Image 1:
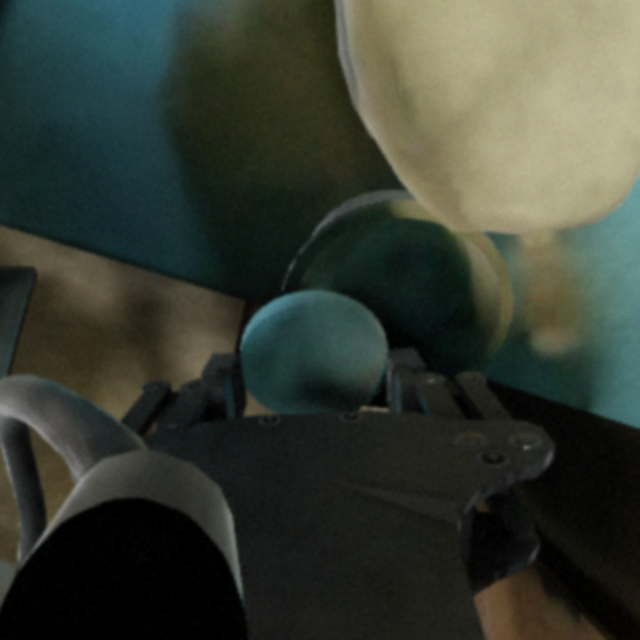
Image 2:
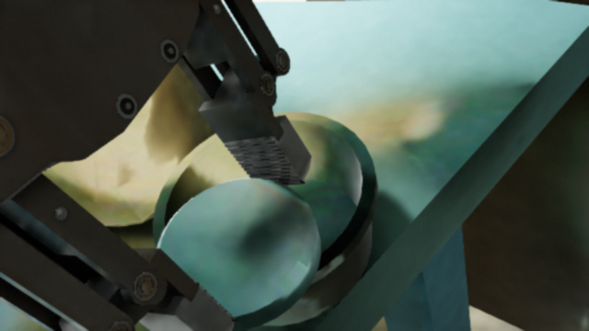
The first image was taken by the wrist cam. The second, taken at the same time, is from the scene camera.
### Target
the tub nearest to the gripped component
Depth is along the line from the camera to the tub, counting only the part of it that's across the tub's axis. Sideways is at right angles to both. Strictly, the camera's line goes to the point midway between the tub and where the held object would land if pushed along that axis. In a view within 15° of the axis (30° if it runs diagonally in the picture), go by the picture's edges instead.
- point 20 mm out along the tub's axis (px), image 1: (406, 354)
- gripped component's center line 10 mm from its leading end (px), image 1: (314, 369)
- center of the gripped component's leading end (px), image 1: (314, 348)
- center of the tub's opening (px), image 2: (260, 192)
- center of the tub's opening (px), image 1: (398, 316)
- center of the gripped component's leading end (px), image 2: (243, 260)
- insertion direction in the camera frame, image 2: [0.26, 0.66, 0.71]
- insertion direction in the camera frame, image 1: [0.05, -0.52, 0.85]
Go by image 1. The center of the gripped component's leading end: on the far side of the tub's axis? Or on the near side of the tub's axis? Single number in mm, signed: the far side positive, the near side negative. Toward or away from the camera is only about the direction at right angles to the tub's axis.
6
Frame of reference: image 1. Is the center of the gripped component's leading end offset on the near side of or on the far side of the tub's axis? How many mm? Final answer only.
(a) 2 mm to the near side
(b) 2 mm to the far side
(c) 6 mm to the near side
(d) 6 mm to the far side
d
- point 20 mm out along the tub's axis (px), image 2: (239, 149)
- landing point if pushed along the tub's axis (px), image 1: (314, 341)
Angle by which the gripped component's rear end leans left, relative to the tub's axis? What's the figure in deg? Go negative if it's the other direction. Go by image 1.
-1
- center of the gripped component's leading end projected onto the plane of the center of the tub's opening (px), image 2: (248, 267)
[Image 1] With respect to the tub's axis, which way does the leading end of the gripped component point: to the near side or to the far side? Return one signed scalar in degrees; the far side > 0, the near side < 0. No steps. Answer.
-3
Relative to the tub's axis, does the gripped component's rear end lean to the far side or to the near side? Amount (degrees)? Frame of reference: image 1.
far side, 3°
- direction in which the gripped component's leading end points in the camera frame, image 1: [0.03, -0.56, 0.83]
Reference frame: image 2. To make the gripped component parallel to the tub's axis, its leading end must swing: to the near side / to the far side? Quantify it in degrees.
near side, 1°
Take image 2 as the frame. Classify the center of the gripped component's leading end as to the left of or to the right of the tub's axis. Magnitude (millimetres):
left, 14 mm
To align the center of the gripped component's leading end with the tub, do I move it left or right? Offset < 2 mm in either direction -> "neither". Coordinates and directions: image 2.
right
